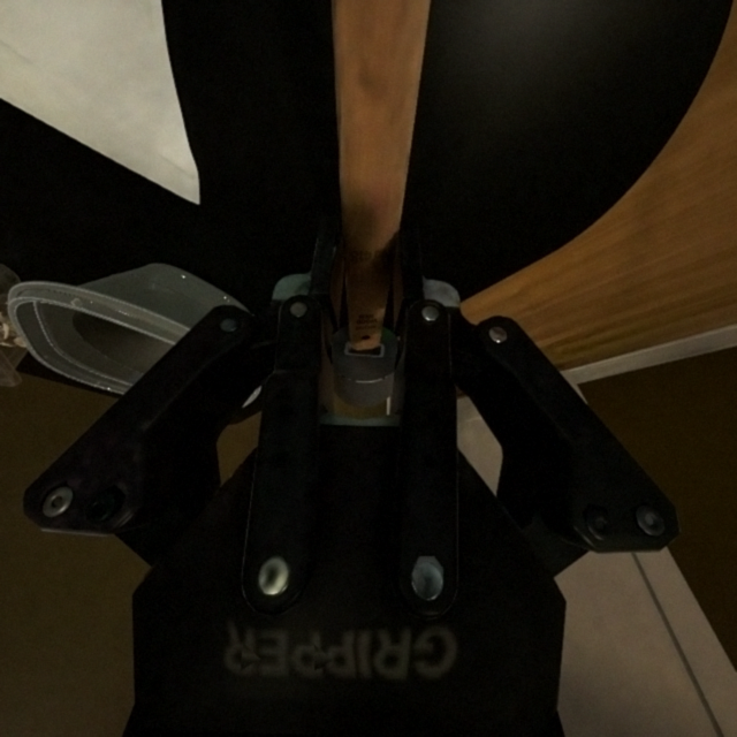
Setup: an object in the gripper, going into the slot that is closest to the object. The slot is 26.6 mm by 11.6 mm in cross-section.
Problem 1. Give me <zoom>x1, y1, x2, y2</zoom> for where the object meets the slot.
<zoom>320, 230, 460, 370</zoom>
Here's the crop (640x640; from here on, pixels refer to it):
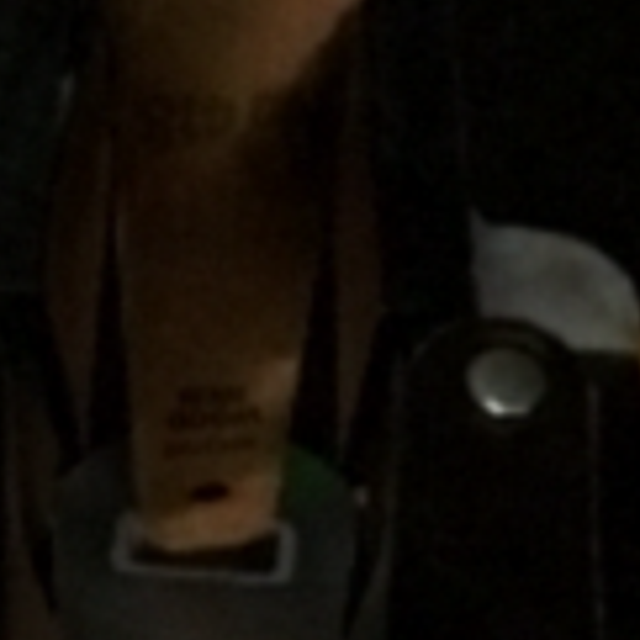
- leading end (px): (204, 532)
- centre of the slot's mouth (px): (204, 545)
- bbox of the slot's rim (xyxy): [125, 515, 280, 577]
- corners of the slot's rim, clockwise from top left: (133, 515), (280, 526), (278, 577), (125, 566)
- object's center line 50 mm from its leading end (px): (212, 365)
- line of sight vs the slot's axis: 39 degrees
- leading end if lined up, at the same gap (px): (204, 533)
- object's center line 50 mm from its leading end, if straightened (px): (213, 288)
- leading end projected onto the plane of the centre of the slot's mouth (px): (204, 545)
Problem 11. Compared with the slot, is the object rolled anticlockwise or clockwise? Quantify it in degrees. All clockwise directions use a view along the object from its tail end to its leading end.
anticlockwise, 12 degrees
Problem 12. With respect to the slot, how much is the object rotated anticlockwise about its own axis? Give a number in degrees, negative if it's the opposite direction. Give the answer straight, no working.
12
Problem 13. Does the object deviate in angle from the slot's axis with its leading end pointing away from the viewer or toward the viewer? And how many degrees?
away, 15 degrees
